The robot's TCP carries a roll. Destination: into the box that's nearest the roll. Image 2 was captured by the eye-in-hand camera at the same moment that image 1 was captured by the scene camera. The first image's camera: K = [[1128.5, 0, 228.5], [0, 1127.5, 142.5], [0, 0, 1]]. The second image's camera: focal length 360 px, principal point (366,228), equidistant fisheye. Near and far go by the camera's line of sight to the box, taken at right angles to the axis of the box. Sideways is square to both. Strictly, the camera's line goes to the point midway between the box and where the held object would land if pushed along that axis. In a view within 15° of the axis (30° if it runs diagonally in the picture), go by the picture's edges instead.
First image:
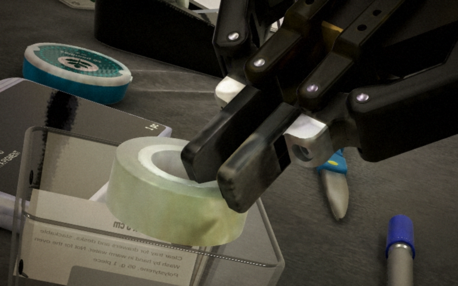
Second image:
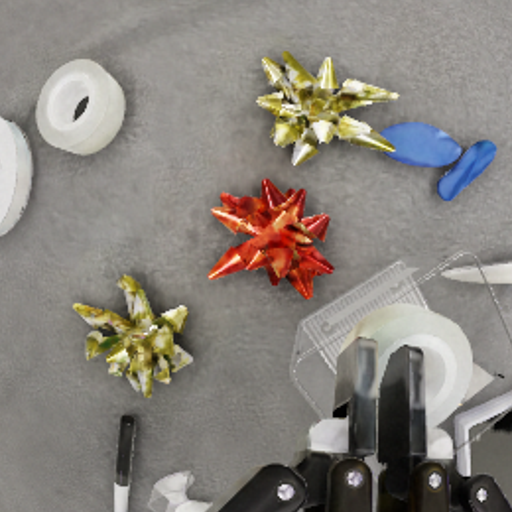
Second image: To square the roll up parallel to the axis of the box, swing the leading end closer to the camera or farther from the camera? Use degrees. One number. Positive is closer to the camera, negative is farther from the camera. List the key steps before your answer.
Leading end at (397,362)
10 mm back along its center line: (406,370)
If it were straight, that would be at (405,371)
The difference has a component of 0.7 px closer to the camera
At about 2.01 px/mm, that's 0.7 / 2.01 = 0.3 mm
Its tail end leans asin(0.3 / 10) = 2° that way, so its leading end points farther from the camera
Answer: 2
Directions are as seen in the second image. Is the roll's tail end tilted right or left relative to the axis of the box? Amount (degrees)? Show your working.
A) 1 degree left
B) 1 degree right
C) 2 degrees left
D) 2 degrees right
Leading end at (397,362)
10 mm back along its center line: (406,370)
If it were straight, that would be at (405,371)
The difference has a component of 1.0 px right
At about 2.44 px/mm, that's 1.0 / 2.44 = 0.4 mm
Its tail end leans asin(0.4 / 10) = 2° that way, so its leading end points left
Answer: D
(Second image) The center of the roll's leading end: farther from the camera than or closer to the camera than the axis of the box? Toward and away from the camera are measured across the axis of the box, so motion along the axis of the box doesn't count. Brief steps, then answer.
The second image: leading end at (397,362), box at (432,386)
The first image: leading end at (174,212), box at (147,189)
Let g be the gap along the axis, d the offset away from the second image's camera, and s the offset to the right in the second image
s ≈ -3.2 mm
In the second image it looks -18.4 mm out along the axis: 0.62 g + 0.79 d + 0.01 s = -18.4
In the first image it looks -5.6 mm out along the axis: 0.93 g + 0.33 d - 0.12 s = -5.6
Solving: g = 2.5 mm, d = -25.2 mm
Answer: Closer
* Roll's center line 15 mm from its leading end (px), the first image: (183,176)
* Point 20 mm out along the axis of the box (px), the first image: (160,143)
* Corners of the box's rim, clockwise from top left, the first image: (32,124), (247,171), (282,266), (21,213)
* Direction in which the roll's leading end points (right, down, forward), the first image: [-0.24, 0.91, 0.34]
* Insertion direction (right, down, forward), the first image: [-0.27, 0.92, 0.30]
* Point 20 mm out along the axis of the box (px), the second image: (452,405)
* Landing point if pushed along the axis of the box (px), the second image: (394,360)
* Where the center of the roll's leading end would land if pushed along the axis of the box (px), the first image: (172,218)
